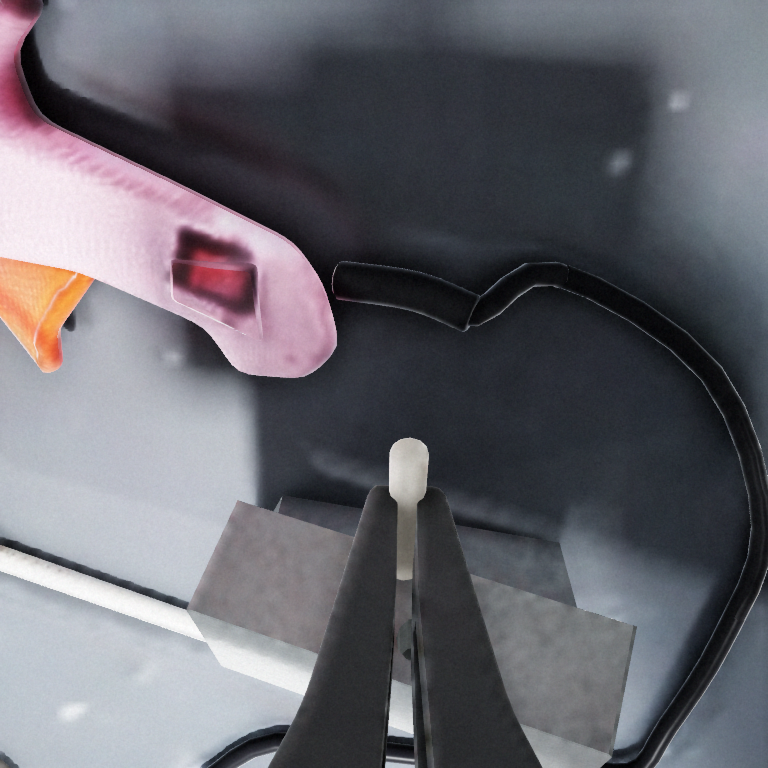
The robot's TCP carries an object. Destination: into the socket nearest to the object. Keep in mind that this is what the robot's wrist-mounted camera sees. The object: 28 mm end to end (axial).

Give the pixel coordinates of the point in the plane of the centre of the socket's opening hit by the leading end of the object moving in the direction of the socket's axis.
[403, 617]
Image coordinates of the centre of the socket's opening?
[418, 639]
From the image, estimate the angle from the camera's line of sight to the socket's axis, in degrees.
16°
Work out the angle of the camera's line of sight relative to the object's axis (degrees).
28°
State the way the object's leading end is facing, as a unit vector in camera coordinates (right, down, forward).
[-0.01, 0.64, 0.77]
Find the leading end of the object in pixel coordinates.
[403, 567]
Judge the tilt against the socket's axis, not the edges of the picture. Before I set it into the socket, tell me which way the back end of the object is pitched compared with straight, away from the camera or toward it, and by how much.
Away from the camera by 8°
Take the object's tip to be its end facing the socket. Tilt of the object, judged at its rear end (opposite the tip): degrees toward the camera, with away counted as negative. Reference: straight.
-8°
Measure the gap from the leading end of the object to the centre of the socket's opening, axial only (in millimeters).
22.5 mm
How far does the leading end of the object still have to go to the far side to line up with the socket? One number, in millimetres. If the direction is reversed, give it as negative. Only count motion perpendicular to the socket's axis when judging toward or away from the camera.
-3.5
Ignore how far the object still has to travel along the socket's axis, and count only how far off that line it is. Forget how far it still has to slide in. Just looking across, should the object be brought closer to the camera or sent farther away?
closer
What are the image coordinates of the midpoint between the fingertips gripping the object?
[405, 505]
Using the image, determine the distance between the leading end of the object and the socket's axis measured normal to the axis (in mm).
4.4 mm
